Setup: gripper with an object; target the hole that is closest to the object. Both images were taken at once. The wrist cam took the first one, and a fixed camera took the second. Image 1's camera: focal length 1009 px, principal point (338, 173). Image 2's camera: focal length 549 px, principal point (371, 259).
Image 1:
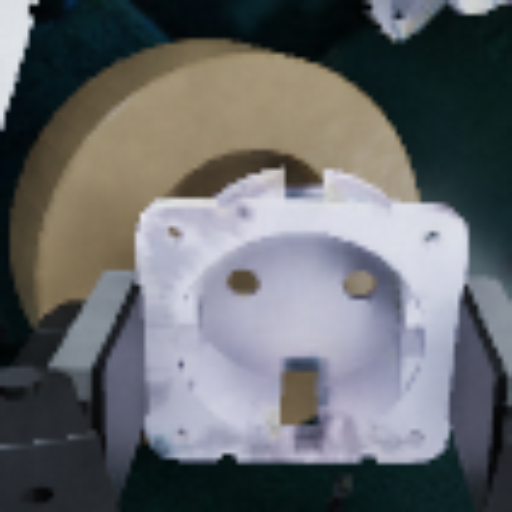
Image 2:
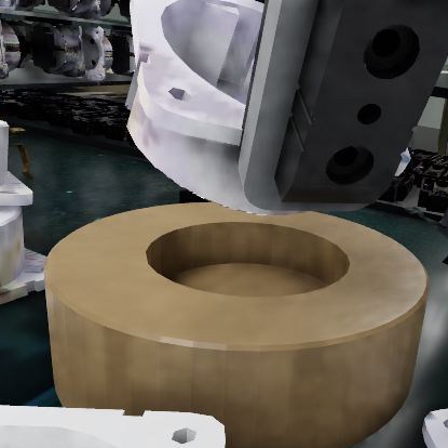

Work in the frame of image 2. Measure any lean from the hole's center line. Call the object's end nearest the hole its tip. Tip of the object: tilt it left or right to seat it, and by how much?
Right by 16°

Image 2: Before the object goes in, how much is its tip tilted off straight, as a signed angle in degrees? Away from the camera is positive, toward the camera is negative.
+23°
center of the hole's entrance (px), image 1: (247, 260)
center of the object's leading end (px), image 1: (301, 279)
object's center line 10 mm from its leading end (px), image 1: (301, 311)
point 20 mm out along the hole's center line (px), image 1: (293, 294)
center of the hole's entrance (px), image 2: (251, 253)
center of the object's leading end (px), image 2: (238, 142)
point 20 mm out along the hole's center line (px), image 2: (257, 161)
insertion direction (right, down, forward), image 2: [-0.13, 0.92, 0.36]
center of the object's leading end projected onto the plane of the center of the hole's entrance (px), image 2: (233, 255)
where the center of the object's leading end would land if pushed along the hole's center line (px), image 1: (245, 239)

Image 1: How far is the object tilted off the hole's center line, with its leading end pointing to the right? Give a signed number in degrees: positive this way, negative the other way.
26

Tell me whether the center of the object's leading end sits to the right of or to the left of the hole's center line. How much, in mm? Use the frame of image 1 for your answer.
0.3 mm left
